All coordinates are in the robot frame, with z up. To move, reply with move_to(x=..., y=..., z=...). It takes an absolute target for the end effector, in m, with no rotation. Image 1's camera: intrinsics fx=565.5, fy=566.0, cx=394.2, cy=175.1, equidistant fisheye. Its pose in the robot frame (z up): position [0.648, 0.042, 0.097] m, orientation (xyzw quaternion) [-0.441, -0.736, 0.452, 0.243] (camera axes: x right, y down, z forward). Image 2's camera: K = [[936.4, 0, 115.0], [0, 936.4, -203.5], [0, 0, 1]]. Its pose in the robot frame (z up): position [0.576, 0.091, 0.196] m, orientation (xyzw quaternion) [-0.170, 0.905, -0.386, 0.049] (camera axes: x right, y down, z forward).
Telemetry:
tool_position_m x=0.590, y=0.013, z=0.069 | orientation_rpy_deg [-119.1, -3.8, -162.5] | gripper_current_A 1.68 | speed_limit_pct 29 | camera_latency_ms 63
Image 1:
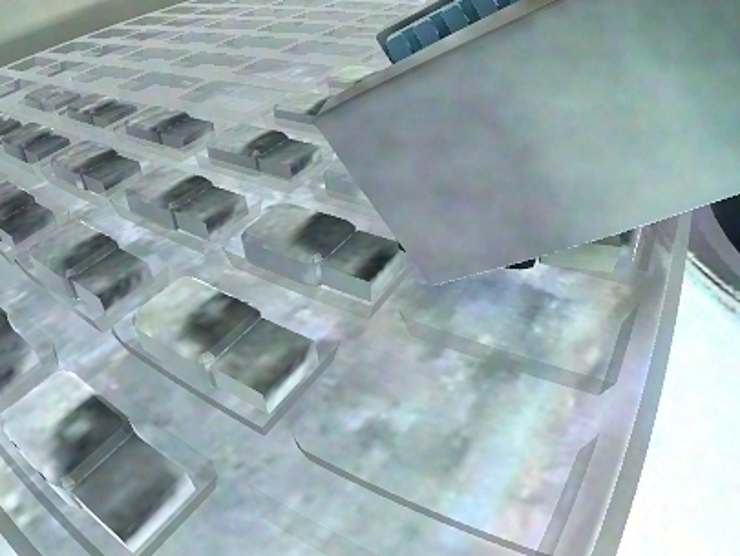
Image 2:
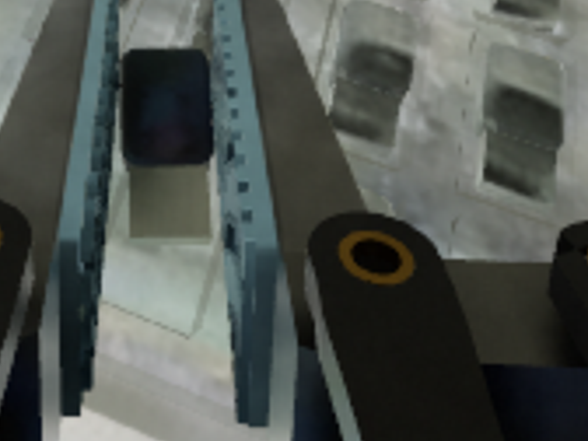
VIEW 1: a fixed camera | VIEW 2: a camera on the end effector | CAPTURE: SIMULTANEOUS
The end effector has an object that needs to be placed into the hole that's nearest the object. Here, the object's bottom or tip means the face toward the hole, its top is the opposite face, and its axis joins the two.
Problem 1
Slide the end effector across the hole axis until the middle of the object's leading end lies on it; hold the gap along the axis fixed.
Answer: move_to(x=0.587, y=0.016, z=0.069)

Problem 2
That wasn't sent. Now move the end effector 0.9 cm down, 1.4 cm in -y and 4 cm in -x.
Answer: move_to(x=0.550, y=-0.001, z=0.060)
